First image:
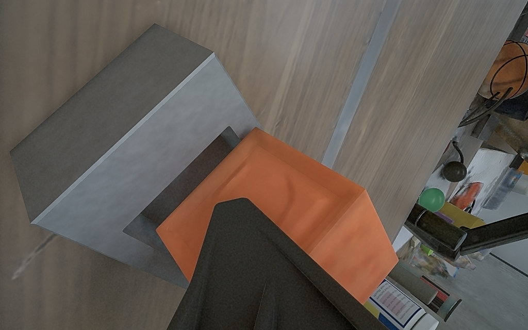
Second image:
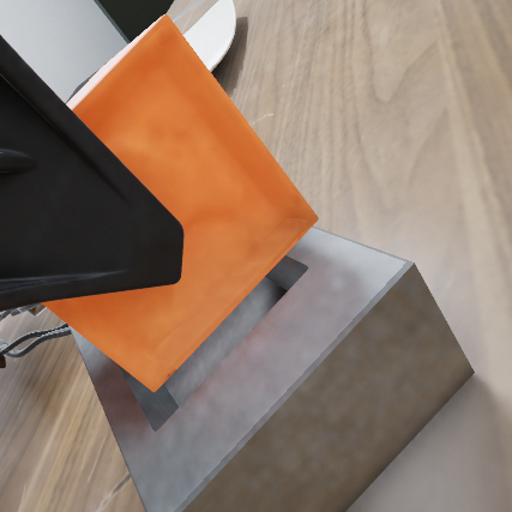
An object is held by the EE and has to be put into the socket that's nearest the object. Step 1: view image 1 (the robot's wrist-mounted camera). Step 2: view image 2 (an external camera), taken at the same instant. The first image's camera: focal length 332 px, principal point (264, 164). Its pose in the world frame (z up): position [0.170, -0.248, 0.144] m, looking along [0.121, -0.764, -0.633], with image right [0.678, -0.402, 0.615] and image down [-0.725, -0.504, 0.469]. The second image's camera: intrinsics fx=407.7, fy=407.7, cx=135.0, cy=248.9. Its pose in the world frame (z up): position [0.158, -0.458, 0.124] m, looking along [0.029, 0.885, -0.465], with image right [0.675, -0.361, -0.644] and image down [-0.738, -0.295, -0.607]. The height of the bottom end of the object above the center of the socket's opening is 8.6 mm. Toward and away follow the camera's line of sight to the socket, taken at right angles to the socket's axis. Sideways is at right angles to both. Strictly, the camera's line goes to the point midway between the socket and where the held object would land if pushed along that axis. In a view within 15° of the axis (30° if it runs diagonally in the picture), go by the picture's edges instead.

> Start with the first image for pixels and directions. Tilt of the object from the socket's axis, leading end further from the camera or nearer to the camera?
further
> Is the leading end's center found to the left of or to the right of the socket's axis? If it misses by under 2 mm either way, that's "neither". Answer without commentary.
right
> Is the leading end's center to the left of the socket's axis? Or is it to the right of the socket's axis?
right
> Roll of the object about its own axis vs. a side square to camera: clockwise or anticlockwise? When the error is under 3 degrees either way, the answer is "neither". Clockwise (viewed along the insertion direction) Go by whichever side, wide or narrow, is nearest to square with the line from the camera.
neither
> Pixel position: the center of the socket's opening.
(214, 208)
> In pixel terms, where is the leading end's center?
(242, 209)
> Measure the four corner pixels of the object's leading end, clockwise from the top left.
(255, 125), (306, 195), (231, 278), (154, 229)
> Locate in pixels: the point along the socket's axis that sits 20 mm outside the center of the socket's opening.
(240, 235)
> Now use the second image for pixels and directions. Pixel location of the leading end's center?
(189, 271)
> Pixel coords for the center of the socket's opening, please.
(182, 301)
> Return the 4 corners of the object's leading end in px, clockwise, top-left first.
(212, 191), (321, 218), (154, 394), (104, 304)
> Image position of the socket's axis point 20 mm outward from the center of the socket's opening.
(139, 262)
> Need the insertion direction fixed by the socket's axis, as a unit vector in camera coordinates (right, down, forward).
[0.64, 0.61, 0.47]
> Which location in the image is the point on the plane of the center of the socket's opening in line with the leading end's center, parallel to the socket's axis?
(206, 288)
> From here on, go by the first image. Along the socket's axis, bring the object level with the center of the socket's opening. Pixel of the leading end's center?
(231, 199)
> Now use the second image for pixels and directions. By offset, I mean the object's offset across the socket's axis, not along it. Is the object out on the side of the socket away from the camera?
No
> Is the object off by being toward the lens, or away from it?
Toward the lens, 3.9 mm.
